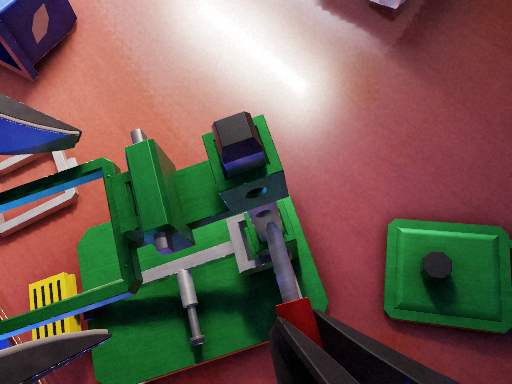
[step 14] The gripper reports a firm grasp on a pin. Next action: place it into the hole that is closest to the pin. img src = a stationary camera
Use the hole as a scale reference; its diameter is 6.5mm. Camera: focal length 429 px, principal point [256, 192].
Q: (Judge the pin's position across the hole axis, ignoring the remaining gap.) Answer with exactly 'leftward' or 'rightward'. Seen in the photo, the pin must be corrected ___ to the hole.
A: leftward
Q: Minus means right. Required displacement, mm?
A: 2 mm
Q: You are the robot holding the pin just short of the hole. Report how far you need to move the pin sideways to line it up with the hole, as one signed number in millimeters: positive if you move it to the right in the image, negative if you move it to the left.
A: -2 mm
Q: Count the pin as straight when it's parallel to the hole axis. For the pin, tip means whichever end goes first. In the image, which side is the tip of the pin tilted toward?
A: Right
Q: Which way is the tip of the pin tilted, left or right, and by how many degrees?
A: Right, 3 degrees
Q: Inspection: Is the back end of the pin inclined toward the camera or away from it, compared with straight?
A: The back end is inclined 4° away from the camera.
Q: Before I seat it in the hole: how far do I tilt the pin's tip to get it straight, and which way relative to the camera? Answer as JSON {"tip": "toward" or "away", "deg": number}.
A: {"tip": "away", "deg": 4}
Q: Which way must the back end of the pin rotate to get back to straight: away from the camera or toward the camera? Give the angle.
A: Toward the camera, 4°
